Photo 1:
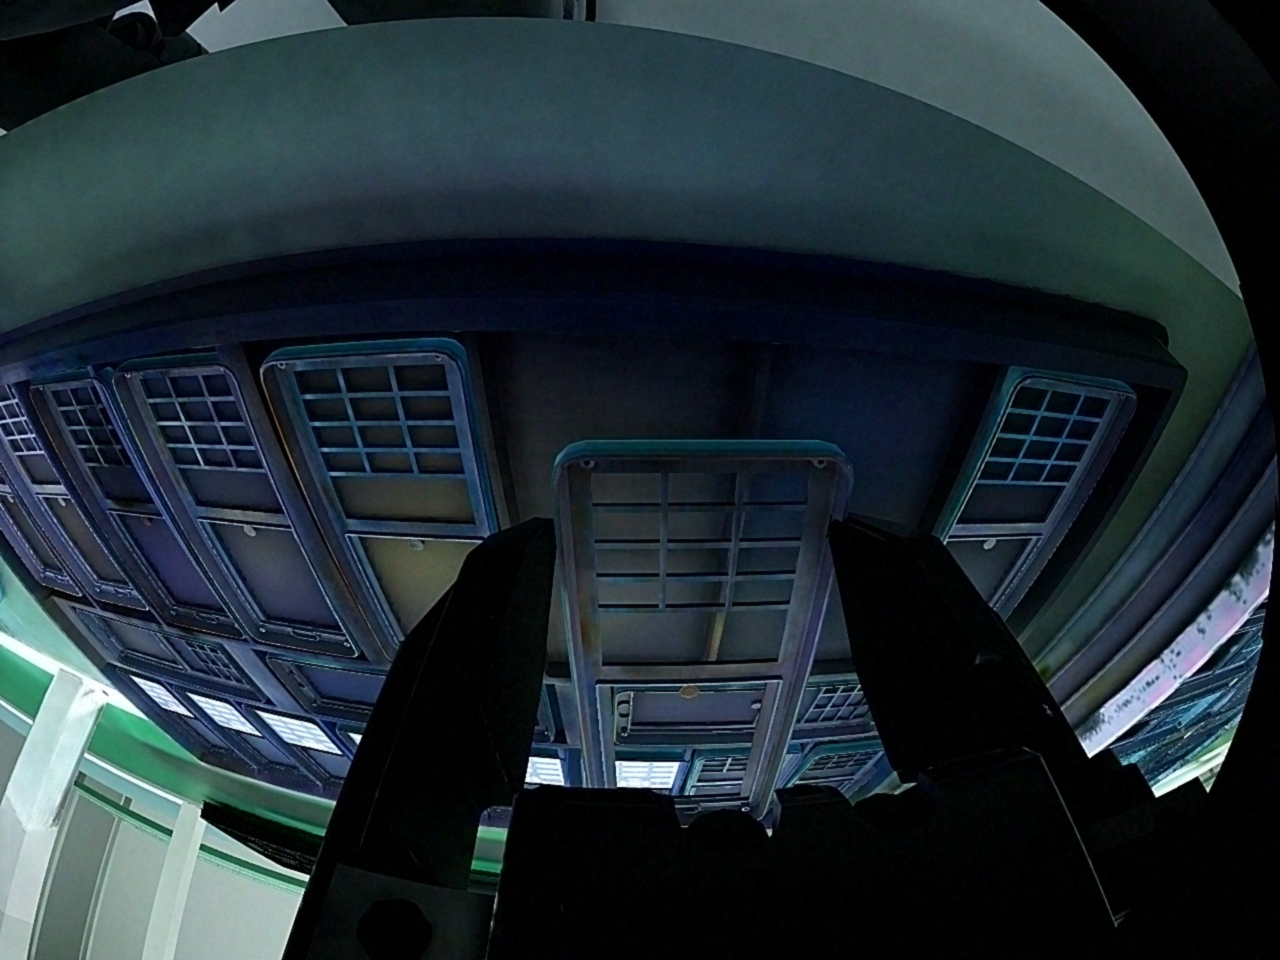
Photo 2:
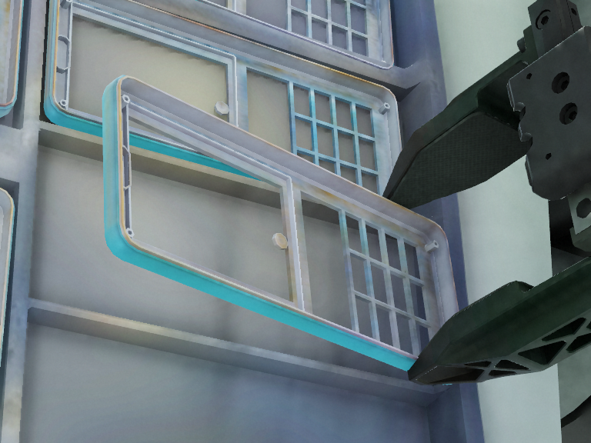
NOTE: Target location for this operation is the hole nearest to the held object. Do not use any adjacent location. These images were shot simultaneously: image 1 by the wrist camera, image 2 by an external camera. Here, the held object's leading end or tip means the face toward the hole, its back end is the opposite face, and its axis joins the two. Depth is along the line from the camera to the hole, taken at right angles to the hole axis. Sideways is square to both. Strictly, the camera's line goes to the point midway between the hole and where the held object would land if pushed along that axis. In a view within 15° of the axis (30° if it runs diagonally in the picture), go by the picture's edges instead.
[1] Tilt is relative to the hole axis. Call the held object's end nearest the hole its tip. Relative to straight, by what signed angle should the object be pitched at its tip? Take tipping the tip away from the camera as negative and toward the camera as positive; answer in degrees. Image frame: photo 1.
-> +13°
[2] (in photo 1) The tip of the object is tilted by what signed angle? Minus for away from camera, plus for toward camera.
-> -13°
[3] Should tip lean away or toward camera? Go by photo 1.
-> toward
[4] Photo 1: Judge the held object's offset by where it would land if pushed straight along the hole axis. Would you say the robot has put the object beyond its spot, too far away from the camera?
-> Yes
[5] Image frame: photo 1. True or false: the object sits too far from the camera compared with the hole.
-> True
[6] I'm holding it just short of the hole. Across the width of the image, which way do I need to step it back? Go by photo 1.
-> To the left.
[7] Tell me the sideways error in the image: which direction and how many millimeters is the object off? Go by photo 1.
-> Right, 17 mm
